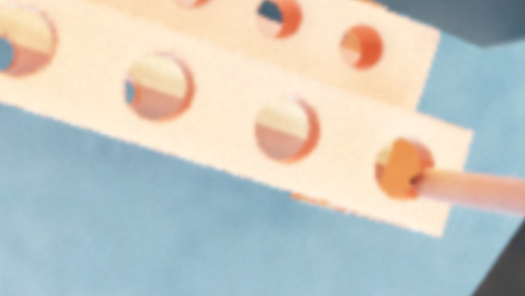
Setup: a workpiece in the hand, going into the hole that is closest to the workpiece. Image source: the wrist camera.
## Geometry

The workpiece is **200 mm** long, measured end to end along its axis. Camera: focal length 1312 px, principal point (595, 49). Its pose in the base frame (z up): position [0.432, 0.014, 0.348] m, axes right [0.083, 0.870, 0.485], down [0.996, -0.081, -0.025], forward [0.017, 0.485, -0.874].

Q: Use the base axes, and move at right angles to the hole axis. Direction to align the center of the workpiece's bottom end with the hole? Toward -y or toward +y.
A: +y
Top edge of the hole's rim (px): (410, 137)
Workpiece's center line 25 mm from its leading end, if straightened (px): (469, 191)
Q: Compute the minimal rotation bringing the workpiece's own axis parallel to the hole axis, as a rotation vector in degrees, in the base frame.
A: [-3, 1, 0]
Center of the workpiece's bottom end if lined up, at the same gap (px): (436, 173)
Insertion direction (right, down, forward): [-0.49, 0.03, 0.87]
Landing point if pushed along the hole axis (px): (385, 176)
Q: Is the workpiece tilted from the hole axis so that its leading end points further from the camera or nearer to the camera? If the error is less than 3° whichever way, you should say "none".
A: Further
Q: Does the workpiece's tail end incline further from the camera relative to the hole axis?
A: No
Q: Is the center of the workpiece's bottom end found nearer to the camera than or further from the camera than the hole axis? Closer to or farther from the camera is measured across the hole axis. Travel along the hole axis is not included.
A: Nearer
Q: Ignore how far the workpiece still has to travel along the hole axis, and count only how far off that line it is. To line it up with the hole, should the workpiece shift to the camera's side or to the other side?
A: the other side
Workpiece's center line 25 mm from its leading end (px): (460, 188)
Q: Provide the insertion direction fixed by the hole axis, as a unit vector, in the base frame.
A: [0.00, 0.00, -1.00]
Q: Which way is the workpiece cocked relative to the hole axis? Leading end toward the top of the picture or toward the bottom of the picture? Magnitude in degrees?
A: 0°
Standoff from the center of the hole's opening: 0.0165 m
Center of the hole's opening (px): (405, 168)
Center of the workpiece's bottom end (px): (415, 181)
